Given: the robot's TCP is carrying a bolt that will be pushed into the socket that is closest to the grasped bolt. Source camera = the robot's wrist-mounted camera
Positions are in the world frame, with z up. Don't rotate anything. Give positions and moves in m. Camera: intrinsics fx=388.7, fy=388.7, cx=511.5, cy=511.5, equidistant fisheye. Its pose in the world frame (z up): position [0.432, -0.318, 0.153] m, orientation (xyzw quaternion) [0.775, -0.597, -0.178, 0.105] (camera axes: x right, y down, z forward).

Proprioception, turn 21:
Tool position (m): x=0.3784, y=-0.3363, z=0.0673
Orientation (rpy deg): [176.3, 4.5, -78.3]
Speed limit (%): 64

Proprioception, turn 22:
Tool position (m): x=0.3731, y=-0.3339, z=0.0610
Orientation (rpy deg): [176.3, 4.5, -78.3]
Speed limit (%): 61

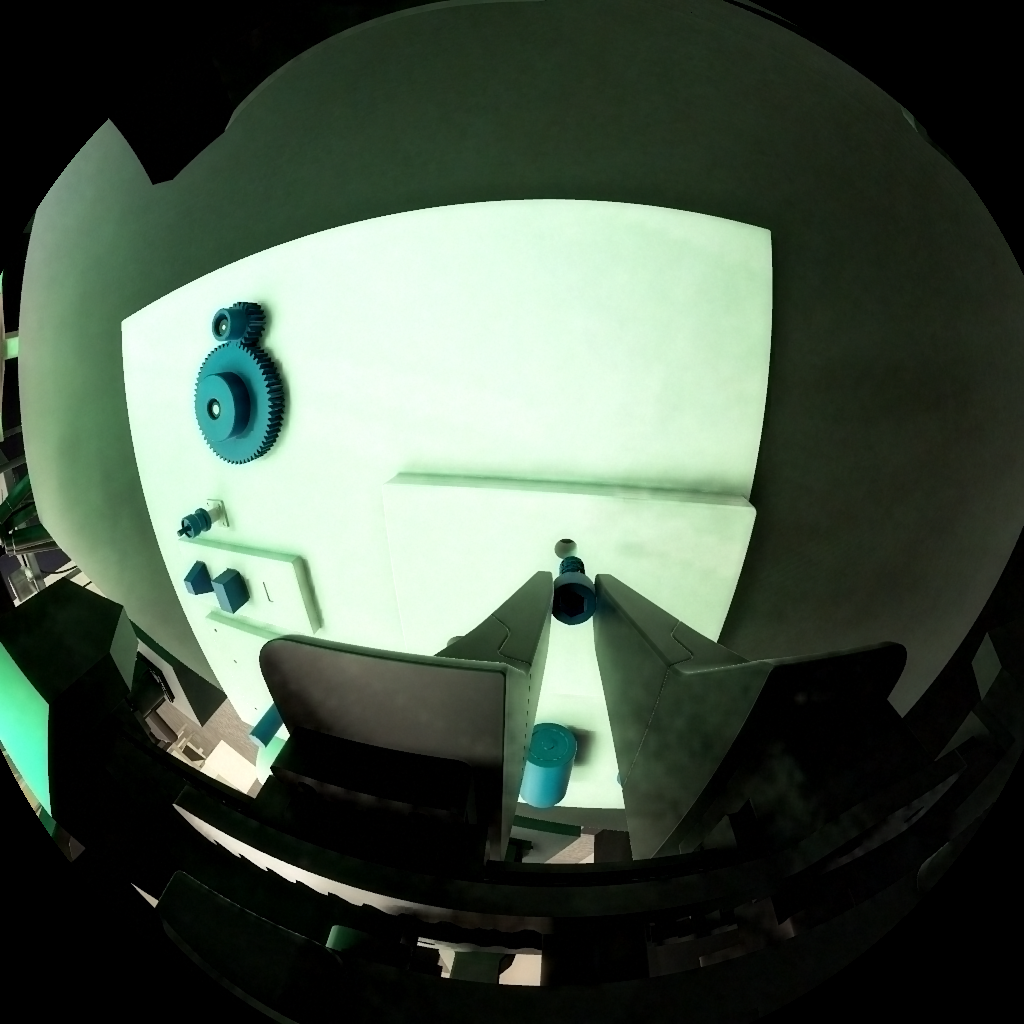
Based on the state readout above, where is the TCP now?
x=0.3731, y=-0.3339, z=0.0610

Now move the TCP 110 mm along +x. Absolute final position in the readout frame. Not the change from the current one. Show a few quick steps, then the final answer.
Now at x=0.3731, y=-0.3339, z=0.0610
Move by x=0.1100, y=0.0000, z=0.0000
x: 0.3731 + 0.1100 = 0.4831
y: -0.3339 + 0.0000 = -0.3339
z: 0.0610 + 0.0000 = 0.0610
Answer: x=0.4831, y=-0.3339, z=0.0610

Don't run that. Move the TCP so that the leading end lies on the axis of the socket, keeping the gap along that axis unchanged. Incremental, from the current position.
x=-0.0050, y=0.0010, z=0.0000

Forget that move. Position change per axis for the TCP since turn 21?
x=-0.0053, y=0.0024, z=-0.0063
